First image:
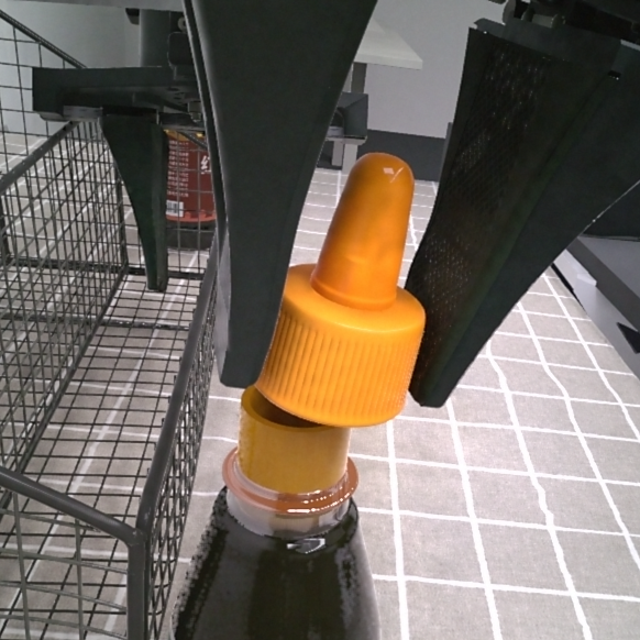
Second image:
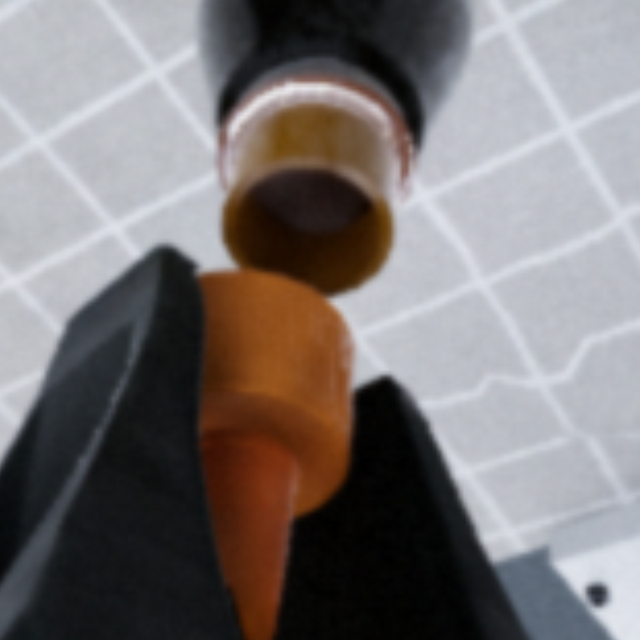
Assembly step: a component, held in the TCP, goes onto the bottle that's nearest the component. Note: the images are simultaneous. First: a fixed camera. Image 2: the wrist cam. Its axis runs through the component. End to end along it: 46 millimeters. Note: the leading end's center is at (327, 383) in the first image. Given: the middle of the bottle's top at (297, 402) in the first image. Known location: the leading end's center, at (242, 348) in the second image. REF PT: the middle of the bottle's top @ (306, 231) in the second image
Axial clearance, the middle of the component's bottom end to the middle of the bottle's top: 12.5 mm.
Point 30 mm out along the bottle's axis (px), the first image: (310, 274)
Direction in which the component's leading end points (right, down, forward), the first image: [-0.25, 0.84, 0.48]
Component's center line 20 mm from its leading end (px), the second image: (233, 465)
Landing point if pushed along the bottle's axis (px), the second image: (253, 293)
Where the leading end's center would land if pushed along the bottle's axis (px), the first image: (321, 436)
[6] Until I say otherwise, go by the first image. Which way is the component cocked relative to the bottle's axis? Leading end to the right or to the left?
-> Left
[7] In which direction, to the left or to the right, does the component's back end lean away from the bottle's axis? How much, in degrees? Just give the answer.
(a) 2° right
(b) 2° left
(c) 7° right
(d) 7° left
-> c
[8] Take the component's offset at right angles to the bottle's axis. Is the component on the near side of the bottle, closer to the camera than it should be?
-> Yes
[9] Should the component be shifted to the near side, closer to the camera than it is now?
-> No
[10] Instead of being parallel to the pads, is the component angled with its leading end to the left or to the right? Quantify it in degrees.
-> 3° right
